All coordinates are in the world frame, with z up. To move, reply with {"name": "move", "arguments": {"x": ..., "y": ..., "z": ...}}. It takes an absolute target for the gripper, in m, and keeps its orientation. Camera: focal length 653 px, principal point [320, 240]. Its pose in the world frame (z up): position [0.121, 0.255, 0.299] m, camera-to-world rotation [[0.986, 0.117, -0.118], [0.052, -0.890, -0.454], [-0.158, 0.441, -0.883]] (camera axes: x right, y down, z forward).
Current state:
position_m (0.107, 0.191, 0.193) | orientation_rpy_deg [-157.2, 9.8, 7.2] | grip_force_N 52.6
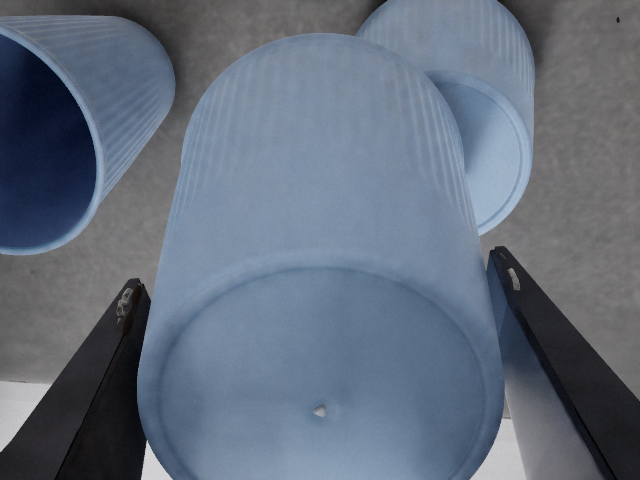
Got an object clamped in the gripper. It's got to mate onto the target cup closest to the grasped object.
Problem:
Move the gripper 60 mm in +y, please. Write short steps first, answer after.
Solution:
Now at (0.107, 0.191, 0.193)
Move by (0.000, 0.060, 0.000)
x: 0.107 + 0.000 = 0.107
y: 0.191 + 0.060 = 0.251
z: 0.193 + 0.000 = 0.193
=> {"name": "move", "arguments": {"x": 0.107, "y": 0.251, "z": 0.193}}
